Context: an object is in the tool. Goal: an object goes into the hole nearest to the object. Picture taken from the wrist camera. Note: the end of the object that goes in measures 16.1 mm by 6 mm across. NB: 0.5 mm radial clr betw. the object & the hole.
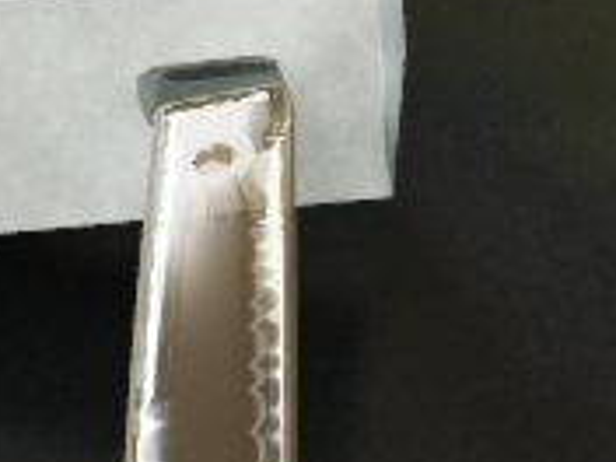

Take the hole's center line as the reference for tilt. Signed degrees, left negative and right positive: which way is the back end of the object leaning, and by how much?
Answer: +7.0°
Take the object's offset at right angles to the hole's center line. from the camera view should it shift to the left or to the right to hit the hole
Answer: to the left
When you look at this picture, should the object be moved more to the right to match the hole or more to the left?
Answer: left
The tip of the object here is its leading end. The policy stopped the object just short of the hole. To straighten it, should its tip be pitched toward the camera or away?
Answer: Its tip should be pitched away from the camera.
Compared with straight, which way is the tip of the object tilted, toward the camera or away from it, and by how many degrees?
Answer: Toward the camera, 2.3°
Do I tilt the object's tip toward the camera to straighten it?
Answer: No.
